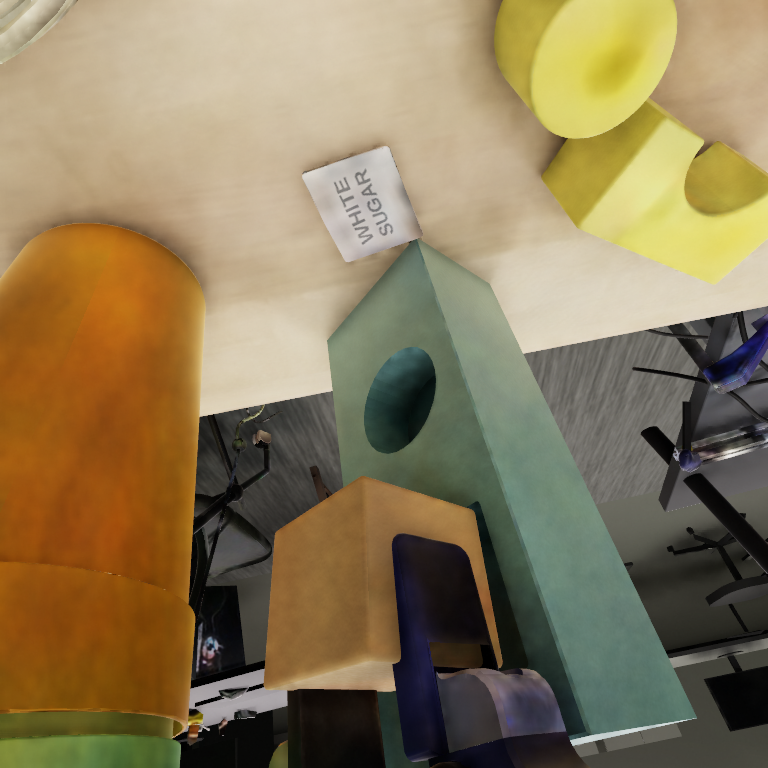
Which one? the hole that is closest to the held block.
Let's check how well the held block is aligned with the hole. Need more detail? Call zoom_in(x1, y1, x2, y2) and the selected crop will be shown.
zoom_in(170, 408, 530, 768)
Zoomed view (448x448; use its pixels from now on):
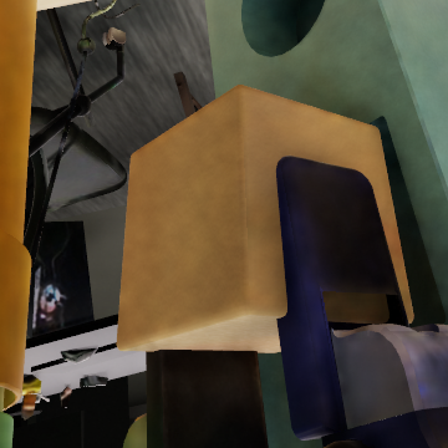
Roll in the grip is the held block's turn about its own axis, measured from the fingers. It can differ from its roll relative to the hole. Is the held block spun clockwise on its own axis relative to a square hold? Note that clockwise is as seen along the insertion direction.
yes
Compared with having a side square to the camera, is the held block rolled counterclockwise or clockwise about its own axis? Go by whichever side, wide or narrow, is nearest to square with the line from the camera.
counterclockwise
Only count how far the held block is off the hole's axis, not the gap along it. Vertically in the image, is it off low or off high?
High
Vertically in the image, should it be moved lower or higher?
Lower
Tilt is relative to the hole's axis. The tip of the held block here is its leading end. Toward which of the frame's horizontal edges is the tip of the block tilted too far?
Toward the bottom edge
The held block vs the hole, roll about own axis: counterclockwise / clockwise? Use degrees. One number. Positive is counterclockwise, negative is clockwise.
-5.2
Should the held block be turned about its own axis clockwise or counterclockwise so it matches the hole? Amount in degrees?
counterclockwise, 5.2°
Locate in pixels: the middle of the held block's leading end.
(328, 239)
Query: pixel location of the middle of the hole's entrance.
(339, 244)
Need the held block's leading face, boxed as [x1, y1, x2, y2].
[264, 125, 419, 353]
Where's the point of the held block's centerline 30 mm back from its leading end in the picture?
(208, 221)
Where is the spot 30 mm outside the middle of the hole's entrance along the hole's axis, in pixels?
(220, 234)
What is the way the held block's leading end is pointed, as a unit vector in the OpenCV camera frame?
[0.77, 0.35, 0.53]
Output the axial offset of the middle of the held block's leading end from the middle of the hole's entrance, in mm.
3.0 mm
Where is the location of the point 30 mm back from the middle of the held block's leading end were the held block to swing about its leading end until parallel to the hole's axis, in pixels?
(206, 229)
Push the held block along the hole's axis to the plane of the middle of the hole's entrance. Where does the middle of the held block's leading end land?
(338, 240)
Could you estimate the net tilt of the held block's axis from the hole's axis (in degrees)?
2.6°
